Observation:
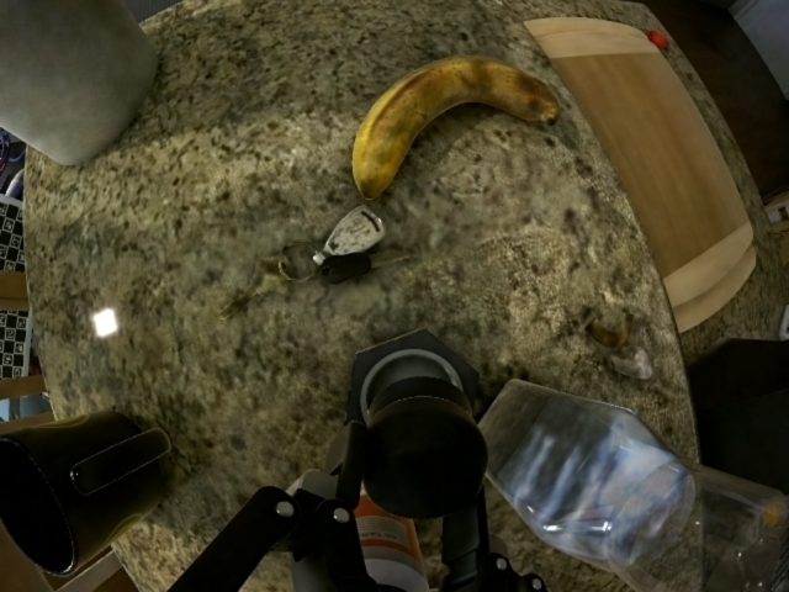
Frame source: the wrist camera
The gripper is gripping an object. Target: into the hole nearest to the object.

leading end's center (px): (420, 418)
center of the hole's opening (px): (412, 400)
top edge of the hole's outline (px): (412, 354)
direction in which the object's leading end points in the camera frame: [0.03, -0.34, 0.94]
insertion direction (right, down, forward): [-0.06, 0.10, 0.99]
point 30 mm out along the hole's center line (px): (420, 412)
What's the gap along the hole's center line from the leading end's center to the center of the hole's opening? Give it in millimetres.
Unclear from nearly end-on: about 9 to 30 mm. A look from the side would settle it.
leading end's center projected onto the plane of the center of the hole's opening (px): (414, 408)
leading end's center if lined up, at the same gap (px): (418, 410)
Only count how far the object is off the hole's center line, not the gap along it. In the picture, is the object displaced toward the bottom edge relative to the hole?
Yes
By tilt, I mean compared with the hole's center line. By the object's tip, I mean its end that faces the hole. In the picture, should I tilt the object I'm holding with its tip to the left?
Yes
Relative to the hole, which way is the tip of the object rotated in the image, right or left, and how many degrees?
Right, 5 degrees
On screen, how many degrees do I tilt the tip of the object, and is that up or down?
26°, down
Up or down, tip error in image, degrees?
Up 26°
